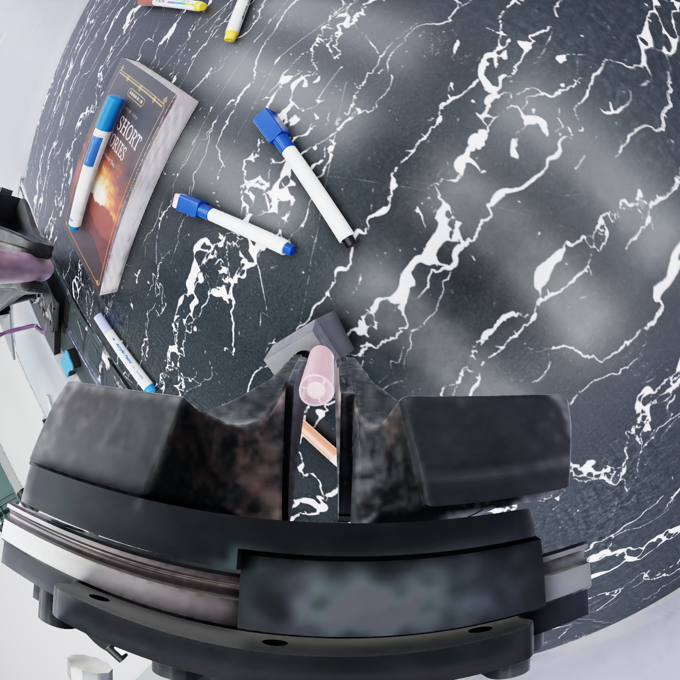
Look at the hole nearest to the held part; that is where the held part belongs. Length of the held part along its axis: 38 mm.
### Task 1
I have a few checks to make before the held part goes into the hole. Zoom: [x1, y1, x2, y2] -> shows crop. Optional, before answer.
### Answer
[260, 300, 360, 400]
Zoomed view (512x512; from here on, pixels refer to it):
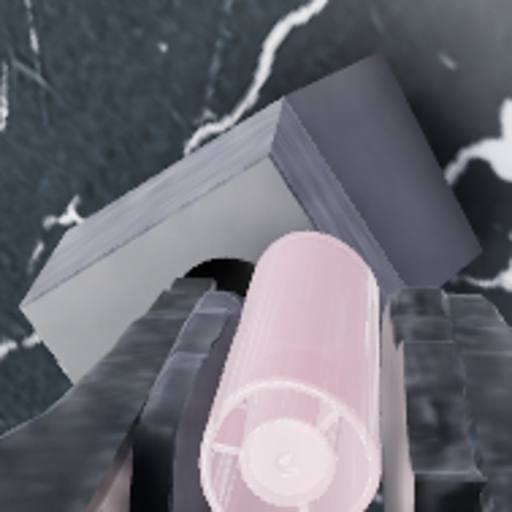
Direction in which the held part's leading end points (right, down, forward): [-0.01, -0.26, 0.97]
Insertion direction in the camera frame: [-0.02, -0.26, 0.97]
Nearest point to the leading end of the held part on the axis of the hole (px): (230, 338)
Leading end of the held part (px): (312, 294)

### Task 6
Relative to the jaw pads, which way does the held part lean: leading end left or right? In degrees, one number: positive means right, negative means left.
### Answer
-1

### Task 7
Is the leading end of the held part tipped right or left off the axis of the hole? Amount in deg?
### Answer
1° right

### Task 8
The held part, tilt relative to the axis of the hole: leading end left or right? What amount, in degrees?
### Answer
1° right
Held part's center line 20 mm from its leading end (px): (300, 371)
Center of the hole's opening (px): (232, 329)
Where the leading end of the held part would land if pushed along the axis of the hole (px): (313, 285)

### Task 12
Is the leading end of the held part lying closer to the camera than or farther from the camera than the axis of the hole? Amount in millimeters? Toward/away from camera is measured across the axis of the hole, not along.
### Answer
5.6 mm closer
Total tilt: 1°
